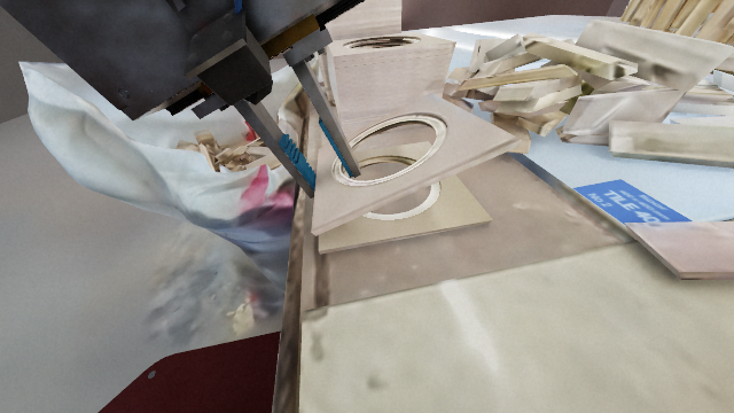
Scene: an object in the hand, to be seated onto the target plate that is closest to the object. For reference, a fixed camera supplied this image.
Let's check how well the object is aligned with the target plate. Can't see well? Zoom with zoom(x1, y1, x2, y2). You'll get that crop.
zoom(240, 20, 540, 320)
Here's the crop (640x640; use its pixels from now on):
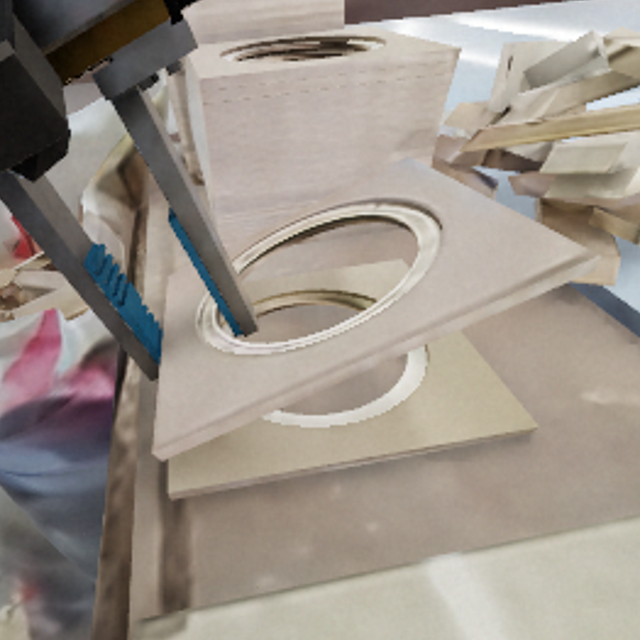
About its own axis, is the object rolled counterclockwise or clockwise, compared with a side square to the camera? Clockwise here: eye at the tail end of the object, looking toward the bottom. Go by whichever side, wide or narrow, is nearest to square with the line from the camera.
counterclockwise
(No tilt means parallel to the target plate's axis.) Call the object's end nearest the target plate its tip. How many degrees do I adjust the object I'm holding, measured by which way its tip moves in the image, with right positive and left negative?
-20°
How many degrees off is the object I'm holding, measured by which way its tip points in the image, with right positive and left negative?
20°
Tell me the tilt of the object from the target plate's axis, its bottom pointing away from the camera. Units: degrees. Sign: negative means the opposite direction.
-1
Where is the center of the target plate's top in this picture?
(314, 346)
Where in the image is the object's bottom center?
(313, 279)
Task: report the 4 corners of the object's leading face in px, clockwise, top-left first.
(171, 284), (407, 166), (597, 270), (161, 462)
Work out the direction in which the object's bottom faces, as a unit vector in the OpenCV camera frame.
[0.40, 0.69, 0.60]
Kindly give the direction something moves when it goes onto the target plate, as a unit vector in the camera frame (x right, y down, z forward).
[0.07, 0.72, 0.69]
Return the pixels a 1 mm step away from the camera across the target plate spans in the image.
1.4
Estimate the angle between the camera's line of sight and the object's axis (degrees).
63
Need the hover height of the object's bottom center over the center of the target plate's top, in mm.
31.5
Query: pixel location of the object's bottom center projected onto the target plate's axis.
(313, 278)
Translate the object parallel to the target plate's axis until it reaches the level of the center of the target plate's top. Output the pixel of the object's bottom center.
(313, 347)
